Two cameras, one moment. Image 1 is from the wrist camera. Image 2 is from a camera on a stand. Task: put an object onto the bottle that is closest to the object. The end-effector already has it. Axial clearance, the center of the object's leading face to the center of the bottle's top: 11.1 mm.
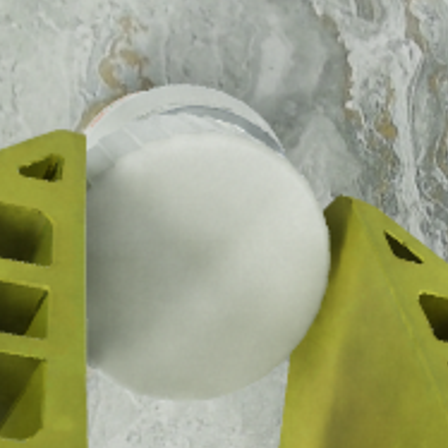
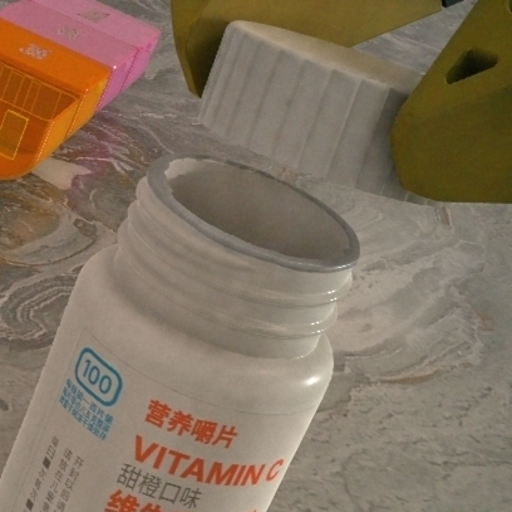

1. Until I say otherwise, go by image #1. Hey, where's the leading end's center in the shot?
(173, 244)
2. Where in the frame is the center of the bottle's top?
(198, 210)
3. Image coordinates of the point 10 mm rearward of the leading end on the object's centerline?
(189, 263)
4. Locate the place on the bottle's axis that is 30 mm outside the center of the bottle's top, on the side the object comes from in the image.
(229, 237)
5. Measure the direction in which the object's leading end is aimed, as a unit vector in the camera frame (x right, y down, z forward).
[-0.27, -0.34, 0.90]
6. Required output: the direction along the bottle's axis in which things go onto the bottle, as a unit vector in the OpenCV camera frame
[-0.14, -0.22, 0.97]
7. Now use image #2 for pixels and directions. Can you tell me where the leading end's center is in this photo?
(324, 157)
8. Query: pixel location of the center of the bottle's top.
(256, 206)
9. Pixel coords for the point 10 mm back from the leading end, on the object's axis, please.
(347, 95)
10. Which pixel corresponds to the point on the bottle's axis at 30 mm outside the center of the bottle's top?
(333, 30)
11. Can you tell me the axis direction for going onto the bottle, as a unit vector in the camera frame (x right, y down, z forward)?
[-0.32, 0.84, 0.43]
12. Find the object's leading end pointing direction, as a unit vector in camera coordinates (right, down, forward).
[-0.30, 0.92, 0.27]
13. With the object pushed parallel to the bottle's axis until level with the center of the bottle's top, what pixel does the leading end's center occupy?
(296, 220)
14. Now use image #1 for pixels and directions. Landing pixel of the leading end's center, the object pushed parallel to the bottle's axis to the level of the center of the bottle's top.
(166, 234)
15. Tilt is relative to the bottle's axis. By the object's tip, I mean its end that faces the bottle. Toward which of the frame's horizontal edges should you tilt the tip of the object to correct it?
Toward the bottom edge
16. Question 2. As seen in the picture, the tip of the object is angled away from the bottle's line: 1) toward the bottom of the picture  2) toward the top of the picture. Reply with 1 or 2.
2
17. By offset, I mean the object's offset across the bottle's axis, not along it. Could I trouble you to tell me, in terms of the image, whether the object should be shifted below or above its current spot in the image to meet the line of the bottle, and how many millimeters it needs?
Above, 3.9 mm
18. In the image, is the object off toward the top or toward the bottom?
Bottom
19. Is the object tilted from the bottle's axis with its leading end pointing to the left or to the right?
left
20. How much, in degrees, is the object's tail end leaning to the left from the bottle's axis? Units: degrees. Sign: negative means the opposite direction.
-7.3
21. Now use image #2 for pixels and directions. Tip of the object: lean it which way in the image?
Left
